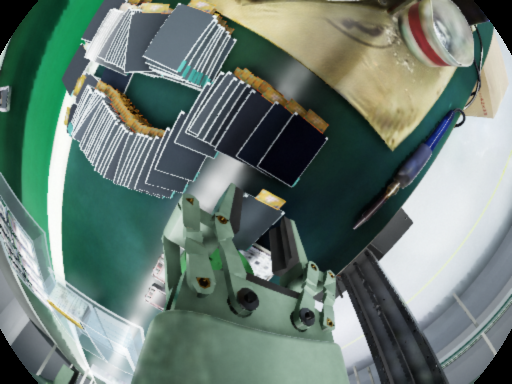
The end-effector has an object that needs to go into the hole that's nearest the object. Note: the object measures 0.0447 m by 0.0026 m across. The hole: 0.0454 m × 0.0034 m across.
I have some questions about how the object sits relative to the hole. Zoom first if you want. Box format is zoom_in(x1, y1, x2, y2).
zoom_in(140, 170, 270, 300)
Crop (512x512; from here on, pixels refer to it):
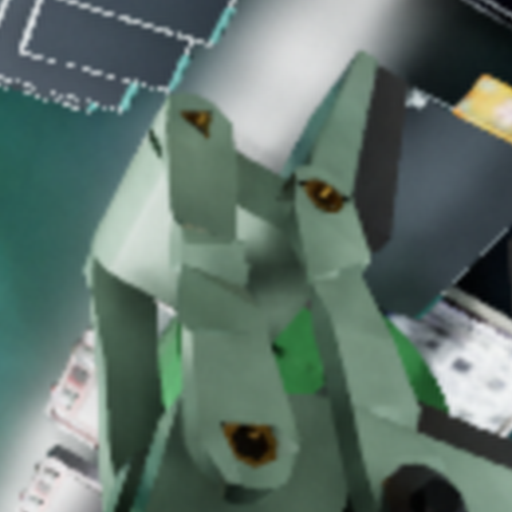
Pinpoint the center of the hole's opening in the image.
(326, 378)
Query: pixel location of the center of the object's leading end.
(347, 297)
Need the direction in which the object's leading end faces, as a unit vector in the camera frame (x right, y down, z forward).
[-0.59, 0.70, 0.40]
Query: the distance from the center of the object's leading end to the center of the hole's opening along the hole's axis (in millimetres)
6.3 mm
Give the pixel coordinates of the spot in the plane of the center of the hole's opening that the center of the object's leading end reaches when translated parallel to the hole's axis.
(334, 313)
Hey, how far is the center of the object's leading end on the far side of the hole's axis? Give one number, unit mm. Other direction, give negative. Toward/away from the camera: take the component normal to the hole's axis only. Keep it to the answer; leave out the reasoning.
22.0
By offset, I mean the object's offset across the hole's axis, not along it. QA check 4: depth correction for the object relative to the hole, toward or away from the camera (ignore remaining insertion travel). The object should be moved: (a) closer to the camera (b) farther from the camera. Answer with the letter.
a
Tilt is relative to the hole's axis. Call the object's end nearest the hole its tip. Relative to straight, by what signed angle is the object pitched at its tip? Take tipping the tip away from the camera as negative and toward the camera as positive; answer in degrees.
-6.2°
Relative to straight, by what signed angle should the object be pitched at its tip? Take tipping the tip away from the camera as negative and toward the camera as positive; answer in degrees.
+6.2°
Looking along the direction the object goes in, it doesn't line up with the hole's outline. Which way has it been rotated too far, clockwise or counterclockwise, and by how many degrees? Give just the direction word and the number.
counterclockwise 18.6
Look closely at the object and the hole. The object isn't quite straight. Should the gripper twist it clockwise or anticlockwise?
clockwise
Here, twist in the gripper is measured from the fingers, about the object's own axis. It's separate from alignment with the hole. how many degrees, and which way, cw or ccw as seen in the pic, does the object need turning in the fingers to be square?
12.9° cw
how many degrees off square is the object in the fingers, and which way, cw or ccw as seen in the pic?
12.9° ccw
